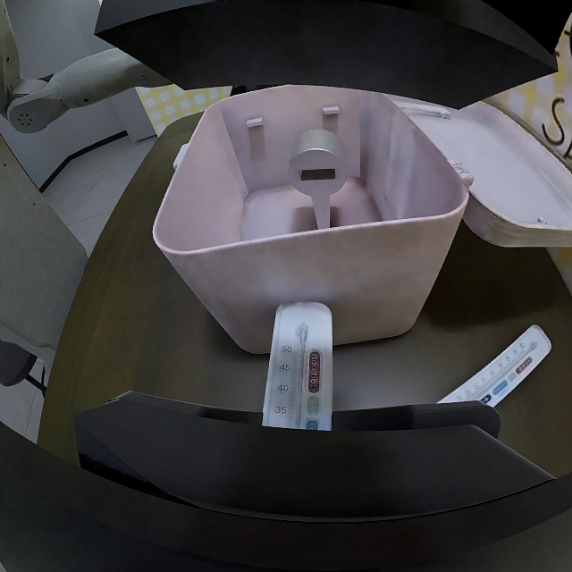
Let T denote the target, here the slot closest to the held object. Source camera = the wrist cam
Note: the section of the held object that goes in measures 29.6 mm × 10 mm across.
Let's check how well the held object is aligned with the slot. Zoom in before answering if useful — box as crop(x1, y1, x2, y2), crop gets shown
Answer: crop(110, 100, 460, 450)
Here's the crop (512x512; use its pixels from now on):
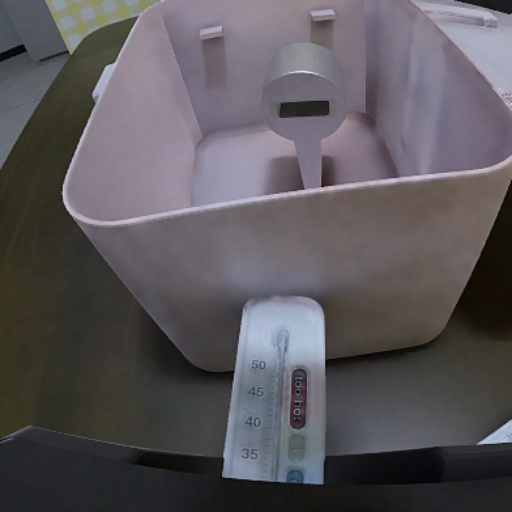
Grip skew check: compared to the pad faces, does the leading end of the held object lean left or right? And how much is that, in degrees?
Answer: 0 deg
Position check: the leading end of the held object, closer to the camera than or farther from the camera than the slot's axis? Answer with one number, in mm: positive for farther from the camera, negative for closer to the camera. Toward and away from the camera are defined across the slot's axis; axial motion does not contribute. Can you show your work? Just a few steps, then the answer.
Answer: Leading end at [284, 301], slot at [302, 109]
Gap along the axis ≈ 122.8 mm
Pushed straight in, it lands at [301, 113]
Its miss has a component of 3.9 px farther from the camera
Scale that way ≈ 1.43 px/mm
Offset = 3.9 / 1.43 = 2.7 mm
Answer: 2.7
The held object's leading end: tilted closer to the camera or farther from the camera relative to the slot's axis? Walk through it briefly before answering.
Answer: If it were straight, the held object would be seen about 60° from end-on
It's seen about 50° from end-on
Its tail end leans 60 - 50 = 10° closer to the camera, so its leading end points farther from the camera
Answer: farther
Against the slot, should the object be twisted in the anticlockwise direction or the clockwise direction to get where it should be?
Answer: anticlockwise
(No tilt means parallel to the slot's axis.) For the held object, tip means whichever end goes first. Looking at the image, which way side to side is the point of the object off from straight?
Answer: Left
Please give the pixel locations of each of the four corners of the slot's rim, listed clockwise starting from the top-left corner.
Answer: [275, 103], [328, 100], [330, 115], [277, 118]
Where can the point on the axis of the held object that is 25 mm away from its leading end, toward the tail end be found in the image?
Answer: [280, 357]
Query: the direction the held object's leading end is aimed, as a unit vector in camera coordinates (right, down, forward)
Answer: [0.08, -0.72, 0.69]
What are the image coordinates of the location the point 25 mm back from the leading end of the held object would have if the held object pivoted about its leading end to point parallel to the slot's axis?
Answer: [277, 363]
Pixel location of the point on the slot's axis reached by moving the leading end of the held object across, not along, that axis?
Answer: [285, 298]
